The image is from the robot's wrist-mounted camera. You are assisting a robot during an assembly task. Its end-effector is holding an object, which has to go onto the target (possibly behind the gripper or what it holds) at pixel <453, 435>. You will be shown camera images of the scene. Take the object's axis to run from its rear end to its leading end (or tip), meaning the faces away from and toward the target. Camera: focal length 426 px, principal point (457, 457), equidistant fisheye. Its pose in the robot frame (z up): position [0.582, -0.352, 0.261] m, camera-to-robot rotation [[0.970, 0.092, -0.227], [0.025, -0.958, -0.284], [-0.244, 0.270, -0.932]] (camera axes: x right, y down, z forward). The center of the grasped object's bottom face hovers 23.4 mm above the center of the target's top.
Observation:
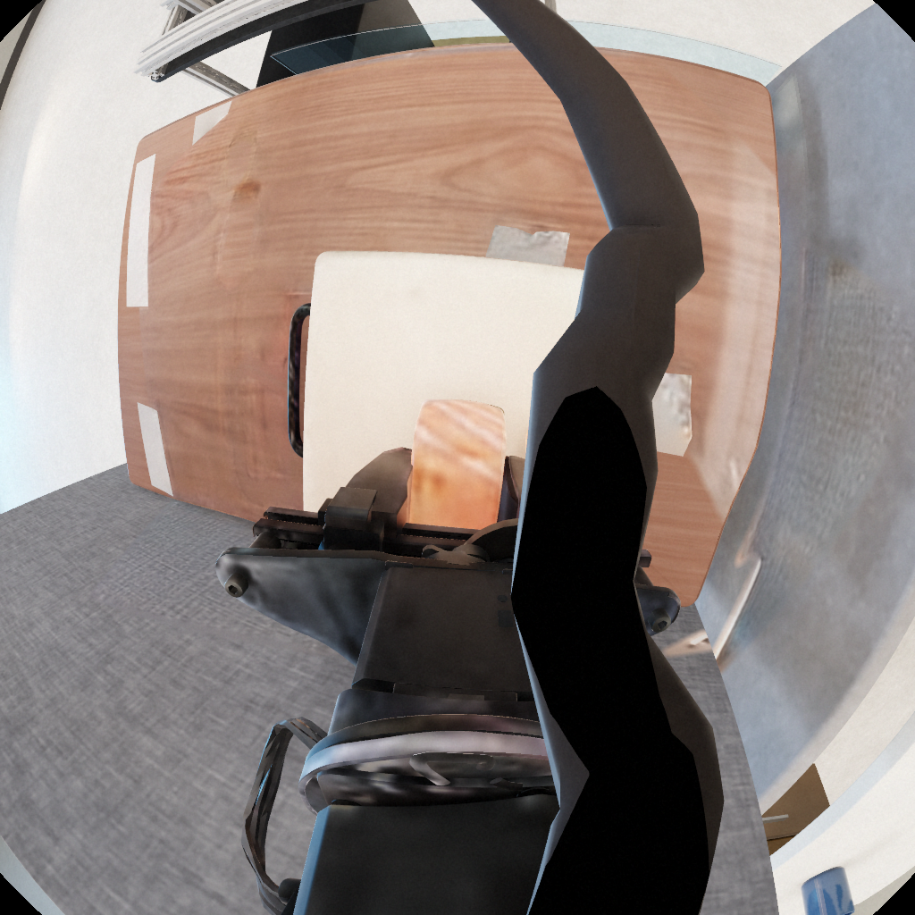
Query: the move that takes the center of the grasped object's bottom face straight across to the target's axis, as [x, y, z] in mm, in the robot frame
[-7.3, 6.7, 0.0]
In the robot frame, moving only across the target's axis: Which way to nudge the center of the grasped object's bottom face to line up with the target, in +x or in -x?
-x
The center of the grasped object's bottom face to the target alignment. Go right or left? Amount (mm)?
Left, 7 mm
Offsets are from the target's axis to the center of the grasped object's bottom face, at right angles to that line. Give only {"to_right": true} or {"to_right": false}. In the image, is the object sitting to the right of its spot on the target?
{"to_right": true}
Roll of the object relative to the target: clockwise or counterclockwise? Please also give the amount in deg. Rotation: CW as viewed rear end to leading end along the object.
Counterclockwise, 3 degrees
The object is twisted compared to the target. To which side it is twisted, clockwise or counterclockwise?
Counterclockwise
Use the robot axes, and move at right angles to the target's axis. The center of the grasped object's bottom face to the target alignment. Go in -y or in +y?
+y
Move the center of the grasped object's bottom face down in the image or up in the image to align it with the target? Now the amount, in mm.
Up, 7 mm
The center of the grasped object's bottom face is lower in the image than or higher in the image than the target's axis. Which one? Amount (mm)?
Lower, 7 mm
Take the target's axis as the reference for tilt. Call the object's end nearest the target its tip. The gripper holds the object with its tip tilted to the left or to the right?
The tip is tilted to the left.
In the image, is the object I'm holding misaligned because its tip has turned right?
No
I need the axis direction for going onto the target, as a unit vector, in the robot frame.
[0.00, 0.00, -1.00]
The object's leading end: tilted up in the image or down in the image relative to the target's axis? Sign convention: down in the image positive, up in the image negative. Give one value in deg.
1
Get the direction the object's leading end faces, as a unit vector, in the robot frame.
[-0.22, -0.03, -0.97]
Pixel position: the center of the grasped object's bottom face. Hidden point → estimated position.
(456, 470)
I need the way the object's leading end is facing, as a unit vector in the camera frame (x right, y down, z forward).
[0.02, -0.26, 0.97]
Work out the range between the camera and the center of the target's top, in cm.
17.2 cm
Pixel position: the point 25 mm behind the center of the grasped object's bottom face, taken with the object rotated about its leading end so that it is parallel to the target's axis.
(436, 494)
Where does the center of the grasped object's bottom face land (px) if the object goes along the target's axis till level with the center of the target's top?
(471, 452)
